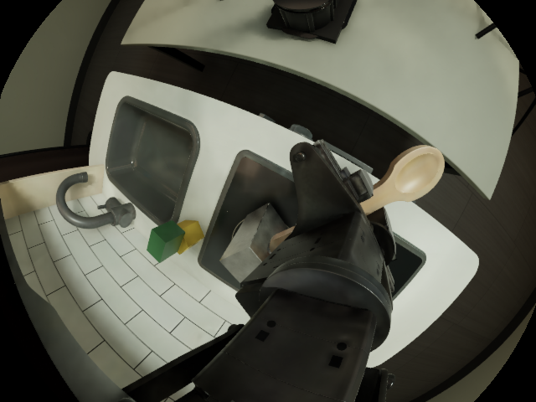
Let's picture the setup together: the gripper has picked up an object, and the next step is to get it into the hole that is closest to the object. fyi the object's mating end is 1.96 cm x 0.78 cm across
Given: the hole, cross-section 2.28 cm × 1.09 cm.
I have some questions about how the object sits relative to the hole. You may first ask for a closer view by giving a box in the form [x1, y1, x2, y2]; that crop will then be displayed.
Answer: [220, 200, 320, 300]
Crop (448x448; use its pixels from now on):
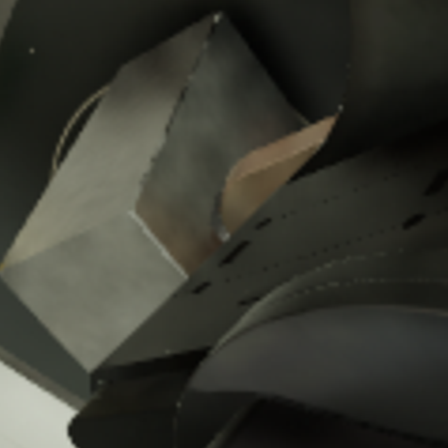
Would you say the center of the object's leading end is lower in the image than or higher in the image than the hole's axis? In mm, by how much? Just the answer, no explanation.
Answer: higher, 5 mm
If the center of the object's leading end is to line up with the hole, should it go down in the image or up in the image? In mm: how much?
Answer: down, 5 mm
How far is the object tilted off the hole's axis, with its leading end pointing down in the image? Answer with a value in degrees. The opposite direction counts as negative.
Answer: 0
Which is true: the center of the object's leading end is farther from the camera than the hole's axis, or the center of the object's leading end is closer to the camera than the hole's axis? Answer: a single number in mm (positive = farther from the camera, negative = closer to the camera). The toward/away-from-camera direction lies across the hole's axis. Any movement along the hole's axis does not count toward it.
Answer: -11
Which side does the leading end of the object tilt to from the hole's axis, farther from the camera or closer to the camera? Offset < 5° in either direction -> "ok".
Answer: ok
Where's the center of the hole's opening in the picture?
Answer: (247, 248)
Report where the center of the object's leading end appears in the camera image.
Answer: (233, 224)
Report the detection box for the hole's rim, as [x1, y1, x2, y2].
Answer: [208, 190, 282, 305]
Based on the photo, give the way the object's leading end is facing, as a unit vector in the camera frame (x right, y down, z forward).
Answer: [-0.80, 0.47, 0.37]
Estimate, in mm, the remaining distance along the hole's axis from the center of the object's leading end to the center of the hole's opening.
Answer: 5 mm
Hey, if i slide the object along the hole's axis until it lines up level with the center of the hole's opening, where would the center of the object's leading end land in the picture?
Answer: (211, 233)
